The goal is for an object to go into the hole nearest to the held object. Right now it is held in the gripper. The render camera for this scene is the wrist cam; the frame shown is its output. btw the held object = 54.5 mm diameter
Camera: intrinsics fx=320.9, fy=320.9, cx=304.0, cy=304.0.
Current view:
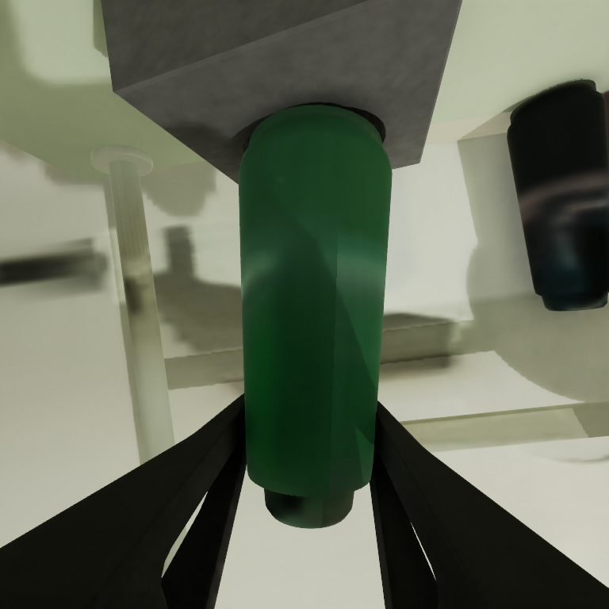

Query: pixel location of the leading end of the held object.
[315, 155]

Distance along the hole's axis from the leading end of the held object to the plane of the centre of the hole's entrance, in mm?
5 mm

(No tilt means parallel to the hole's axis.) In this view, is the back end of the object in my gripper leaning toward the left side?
Yes

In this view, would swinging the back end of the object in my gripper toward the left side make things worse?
Yes

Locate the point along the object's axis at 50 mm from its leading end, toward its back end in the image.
[312, 287]

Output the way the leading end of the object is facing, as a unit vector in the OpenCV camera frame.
[0.02, -0.99, 0.16]

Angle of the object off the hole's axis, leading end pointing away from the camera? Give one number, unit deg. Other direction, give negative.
10

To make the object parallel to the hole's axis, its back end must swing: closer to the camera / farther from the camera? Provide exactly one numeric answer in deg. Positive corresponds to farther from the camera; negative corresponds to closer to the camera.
10

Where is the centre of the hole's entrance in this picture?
[313, 150]

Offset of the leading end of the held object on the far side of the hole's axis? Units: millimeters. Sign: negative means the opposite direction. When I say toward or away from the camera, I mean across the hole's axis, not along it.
-8

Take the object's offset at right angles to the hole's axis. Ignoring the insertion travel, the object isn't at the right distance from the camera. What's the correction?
Move it farther from the camera.

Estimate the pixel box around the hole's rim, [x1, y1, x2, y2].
[241, 106, 385, 180]

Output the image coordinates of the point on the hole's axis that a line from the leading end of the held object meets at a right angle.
[315, 164]

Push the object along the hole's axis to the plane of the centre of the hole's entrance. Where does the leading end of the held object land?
[313, 141]
